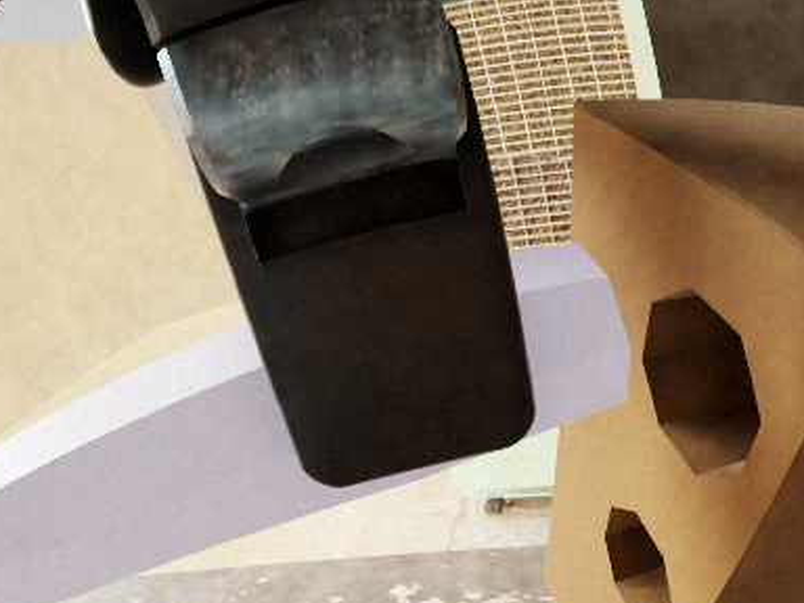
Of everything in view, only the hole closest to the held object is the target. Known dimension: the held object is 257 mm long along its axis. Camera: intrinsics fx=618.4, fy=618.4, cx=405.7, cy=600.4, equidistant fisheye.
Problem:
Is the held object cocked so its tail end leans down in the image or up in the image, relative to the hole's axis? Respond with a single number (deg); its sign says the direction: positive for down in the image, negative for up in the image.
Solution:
1
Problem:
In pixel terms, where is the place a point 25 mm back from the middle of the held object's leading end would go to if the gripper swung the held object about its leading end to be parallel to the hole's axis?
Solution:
[382, 379]
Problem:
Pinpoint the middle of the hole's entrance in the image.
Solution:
[695, 386]
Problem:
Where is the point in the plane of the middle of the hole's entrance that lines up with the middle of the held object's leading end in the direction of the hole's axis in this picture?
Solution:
[673, 311]
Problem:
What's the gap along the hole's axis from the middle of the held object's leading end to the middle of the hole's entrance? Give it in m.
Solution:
0.0114 m
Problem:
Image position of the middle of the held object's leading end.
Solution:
[592, 326]
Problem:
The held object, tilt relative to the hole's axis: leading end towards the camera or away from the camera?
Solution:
towards
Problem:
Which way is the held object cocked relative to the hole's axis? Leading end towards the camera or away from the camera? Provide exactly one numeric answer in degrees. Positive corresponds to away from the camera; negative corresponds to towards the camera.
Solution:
-6
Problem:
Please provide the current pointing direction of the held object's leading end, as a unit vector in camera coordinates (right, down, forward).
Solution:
[0.95, -0.30, -0.07]
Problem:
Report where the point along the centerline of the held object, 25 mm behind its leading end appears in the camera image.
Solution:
[382, 384]
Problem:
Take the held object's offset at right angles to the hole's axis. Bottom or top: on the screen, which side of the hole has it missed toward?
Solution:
top
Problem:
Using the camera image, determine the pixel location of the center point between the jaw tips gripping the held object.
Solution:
[411, 405]
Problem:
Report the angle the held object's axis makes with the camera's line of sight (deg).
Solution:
70
